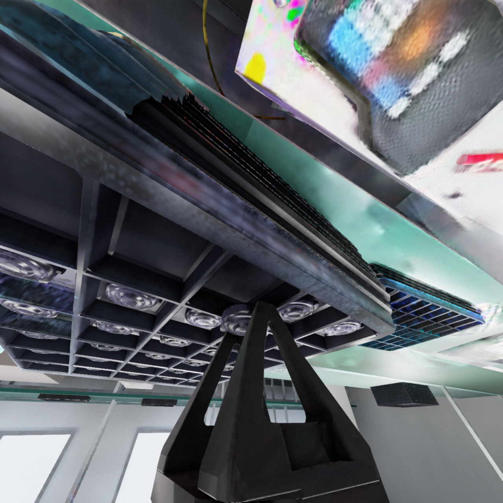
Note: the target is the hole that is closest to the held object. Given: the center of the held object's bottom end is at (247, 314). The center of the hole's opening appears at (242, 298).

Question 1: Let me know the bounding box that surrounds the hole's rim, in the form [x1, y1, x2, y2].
[184, 254, 305, 324]
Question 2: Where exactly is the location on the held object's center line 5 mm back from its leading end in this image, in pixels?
(247, 320)
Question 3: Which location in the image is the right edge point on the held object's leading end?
(272, 314)
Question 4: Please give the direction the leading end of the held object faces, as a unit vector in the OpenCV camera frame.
[-0.01, -0.67, 0.74]
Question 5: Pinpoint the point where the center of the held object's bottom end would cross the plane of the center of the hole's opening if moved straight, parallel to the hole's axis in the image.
(247, 309)
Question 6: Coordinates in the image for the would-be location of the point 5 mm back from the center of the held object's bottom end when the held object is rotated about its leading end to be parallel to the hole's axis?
(247, 320)
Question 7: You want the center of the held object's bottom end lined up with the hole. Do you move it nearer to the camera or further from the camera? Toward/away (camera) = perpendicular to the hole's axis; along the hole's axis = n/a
nearer
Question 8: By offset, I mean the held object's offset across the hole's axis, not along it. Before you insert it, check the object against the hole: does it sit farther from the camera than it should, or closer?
Farther
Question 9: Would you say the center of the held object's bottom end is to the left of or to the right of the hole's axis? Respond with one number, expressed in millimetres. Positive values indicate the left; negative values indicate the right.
-4.7
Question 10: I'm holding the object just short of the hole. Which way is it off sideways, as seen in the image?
Right.
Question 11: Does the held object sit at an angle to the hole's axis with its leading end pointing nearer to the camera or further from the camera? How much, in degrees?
0.6° further
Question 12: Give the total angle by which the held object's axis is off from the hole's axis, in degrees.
0.6
